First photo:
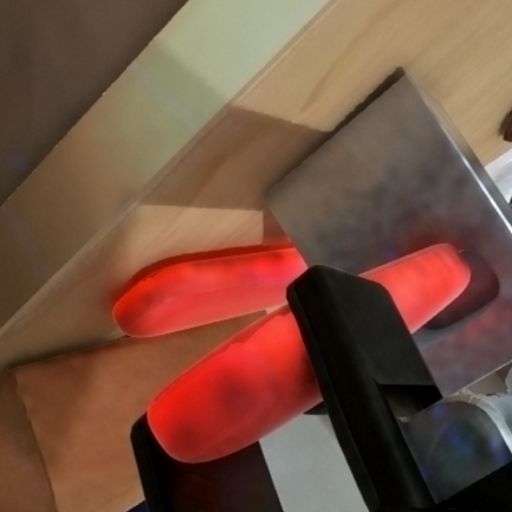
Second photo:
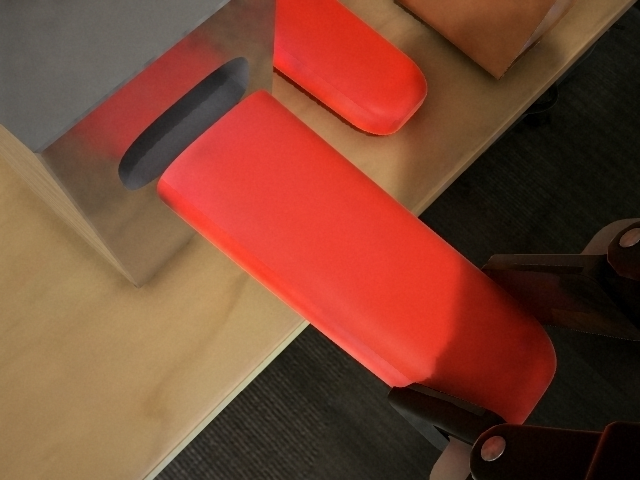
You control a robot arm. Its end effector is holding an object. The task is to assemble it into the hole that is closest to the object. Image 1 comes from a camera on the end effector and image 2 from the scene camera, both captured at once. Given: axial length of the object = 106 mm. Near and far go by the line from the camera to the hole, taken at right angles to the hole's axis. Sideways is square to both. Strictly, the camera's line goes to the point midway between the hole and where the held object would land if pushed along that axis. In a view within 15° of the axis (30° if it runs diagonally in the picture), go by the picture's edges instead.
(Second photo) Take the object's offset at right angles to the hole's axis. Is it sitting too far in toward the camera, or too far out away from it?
Too far out away from it
